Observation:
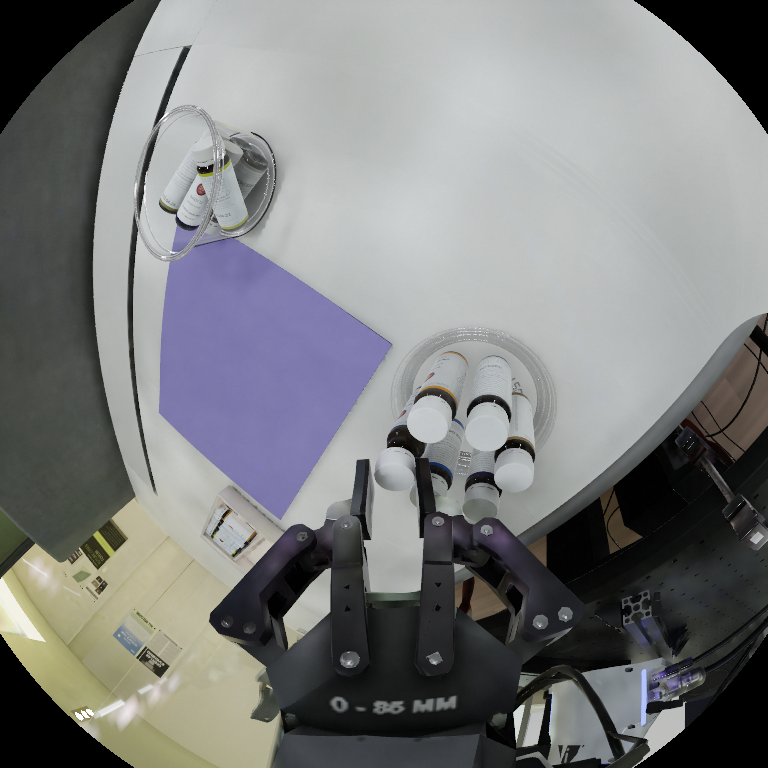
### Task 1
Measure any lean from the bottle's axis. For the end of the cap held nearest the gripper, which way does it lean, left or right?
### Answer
right
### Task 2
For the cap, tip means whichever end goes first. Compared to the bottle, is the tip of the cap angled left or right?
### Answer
Left.
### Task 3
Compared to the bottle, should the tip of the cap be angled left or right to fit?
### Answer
Right.
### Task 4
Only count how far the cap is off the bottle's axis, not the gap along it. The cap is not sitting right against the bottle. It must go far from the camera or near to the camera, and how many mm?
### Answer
Far from the camera, by 2.3 mm.
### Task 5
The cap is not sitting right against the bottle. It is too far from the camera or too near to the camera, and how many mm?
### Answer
Too near to the camera, by 2.3 mm.
